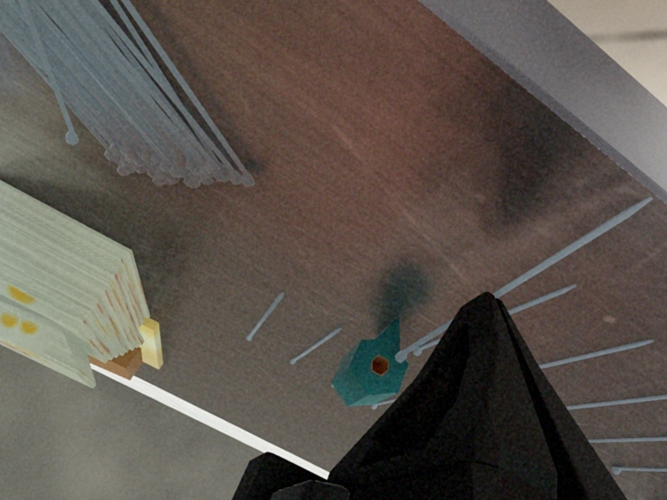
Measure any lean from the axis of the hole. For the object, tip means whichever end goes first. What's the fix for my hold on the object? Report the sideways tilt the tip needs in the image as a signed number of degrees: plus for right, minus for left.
13.2°
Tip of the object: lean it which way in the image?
Right
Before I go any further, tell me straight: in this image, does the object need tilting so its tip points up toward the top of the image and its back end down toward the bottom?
Yes
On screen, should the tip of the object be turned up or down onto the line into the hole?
up
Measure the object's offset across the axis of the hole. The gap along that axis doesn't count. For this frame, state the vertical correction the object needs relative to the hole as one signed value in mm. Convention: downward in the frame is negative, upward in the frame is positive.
+3 mm
